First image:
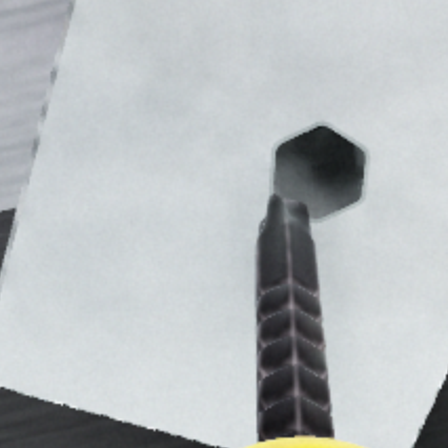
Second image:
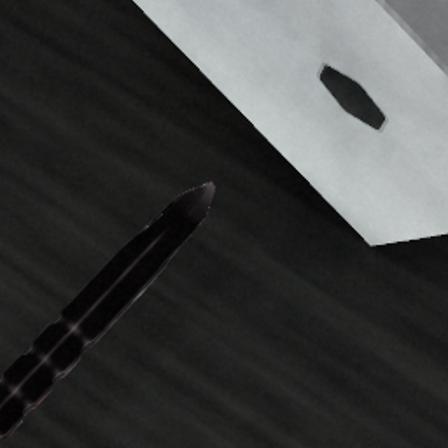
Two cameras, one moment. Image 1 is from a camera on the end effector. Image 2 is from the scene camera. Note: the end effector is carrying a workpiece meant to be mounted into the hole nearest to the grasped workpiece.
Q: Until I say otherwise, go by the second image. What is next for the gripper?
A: Swing the workpiece's tail end 3° further from the camera, pivoting on its leading end. Shift the workpiece 5.4 mm to the right and 5.7 mm further from the camera. Then guide it straight in.
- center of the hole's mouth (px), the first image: [319, 173]
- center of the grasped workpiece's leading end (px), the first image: [282, 202]
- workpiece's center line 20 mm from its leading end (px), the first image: [286, 282]
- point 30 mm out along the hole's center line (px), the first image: [327, 293]
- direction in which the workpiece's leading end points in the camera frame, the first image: [-0.03, -0.52, 0.86]
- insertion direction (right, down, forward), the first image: [-0.02, -0.56, 0.83]
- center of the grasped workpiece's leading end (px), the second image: [212, 184]
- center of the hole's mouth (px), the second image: [352, 97]
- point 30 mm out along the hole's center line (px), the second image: [196, 265]
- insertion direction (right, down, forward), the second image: [0.65, -0.68, 0.35]
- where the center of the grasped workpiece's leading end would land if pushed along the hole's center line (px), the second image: [330, 58]
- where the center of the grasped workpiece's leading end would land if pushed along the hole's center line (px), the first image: [280, 119]
